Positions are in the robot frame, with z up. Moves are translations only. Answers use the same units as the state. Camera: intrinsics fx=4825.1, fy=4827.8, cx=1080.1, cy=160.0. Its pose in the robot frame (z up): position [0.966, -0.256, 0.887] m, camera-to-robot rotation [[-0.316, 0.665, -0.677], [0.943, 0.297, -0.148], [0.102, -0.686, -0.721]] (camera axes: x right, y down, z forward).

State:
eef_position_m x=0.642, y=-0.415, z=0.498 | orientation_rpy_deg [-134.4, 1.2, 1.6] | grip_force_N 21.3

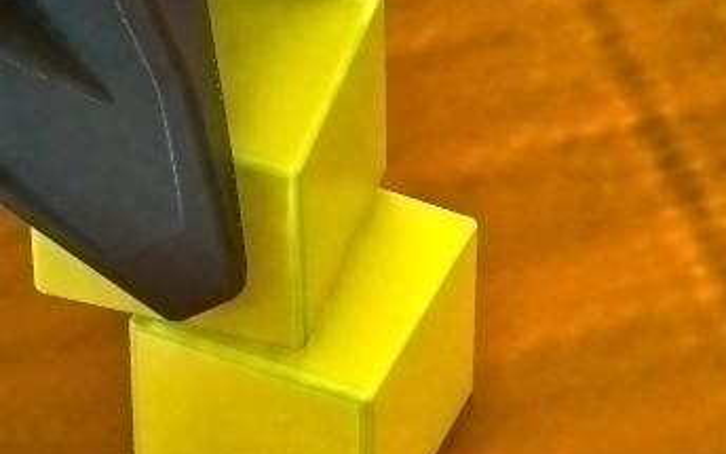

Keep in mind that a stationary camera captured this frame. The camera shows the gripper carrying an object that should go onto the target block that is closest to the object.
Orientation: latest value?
[-134.4, 1.2, 1.6]
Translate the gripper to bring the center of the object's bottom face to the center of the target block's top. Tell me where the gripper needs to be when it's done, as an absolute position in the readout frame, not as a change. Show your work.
Now at x=0.642, y=-0.415, z=0.498
Move by x=0.000, y=0.011, z=-0.001
x: 0.642 + 0.000 = 0.642
y: -0.415 + 0.011 = -0.404
z: 0.498 - 0.001 = 0.497
=> x=0.642, y=-0.404, z=0.497
